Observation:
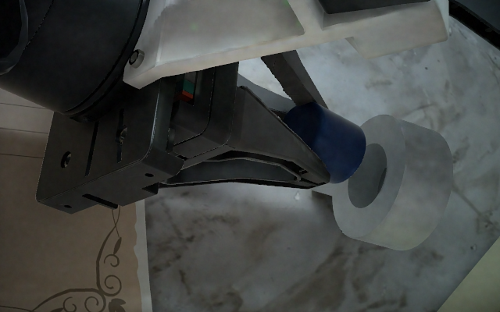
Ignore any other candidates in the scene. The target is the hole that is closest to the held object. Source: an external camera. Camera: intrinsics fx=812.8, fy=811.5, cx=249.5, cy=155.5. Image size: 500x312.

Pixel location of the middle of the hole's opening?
[366, 175]
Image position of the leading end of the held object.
[341, 153]
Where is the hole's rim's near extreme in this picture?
[384, 181]
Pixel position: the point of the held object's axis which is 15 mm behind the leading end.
[315, 140]
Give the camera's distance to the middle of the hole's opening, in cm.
33.6 cm
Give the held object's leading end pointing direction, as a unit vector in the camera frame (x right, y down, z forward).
[0.74, 0.34, 0.58]
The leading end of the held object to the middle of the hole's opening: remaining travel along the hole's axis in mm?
14.5 mm
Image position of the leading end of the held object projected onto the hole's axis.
[337, 166]
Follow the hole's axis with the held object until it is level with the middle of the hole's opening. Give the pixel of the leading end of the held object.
[371, 162]
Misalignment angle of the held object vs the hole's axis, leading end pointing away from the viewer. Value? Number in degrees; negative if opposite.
12.9
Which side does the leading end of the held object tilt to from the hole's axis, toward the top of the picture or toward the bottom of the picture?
Down
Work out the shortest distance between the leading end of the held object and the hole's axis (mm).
5.6
